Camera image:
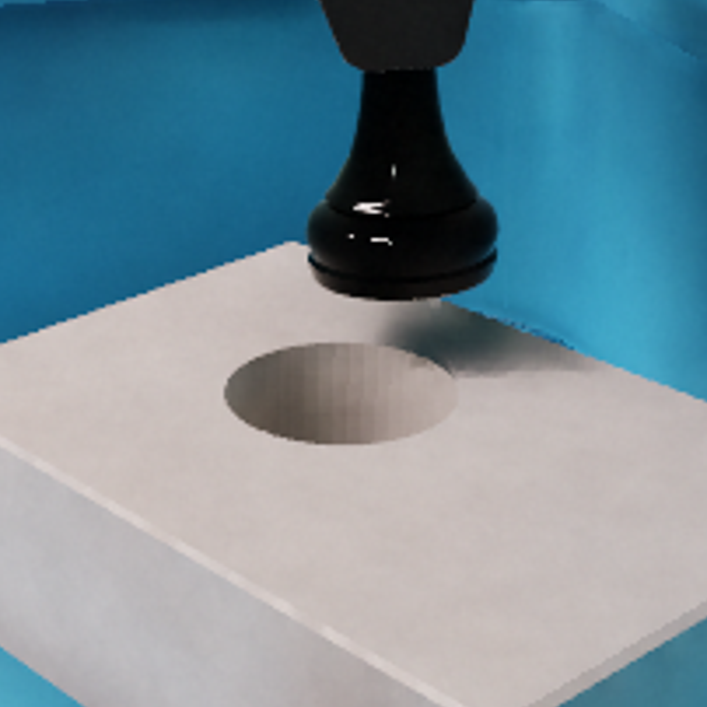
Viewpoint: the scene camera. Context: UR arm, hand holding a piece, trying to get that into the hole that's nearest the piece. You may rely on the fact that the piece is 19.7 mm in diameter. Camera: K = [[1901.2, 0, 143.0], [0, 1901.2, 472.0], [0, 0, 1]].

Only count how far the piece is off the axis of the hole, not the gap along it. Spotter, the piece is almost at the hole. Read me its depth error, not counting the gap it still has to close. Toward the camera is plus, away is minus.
-12.0 mm

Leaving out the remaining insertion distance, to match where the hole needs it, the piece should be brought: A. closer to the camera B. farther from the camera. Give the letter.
A

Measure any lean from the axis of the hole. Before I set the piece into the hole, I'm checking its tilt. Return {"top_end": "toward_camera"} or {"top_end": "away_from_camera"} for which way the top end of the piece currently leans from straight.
{"top_end": "away_from_camera"}

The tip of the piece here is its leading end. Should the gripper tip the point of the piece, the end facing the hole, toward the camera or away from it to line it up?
Away from it

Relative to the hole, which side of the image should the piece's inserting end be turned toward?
Left

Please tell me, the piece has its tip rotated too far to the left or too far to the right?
Too far to the right.
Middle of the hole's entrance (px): (340, 391)
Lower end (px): (402, 272)
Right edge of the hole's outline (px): (459, 393)
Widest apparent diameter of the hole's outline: 235 px
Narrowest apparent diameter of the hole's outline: 103 px
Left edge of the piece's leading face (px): (309, 275)
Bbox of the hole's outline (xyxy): [223, 342, 458, 445]
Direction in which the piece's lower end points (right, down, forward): [0.07, 0.91, 0.41]
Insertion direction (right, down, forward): [0.03, 0.88, 0.48]
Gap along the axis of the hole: 0.80 cm
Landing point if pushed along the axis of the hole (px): (400, 342)
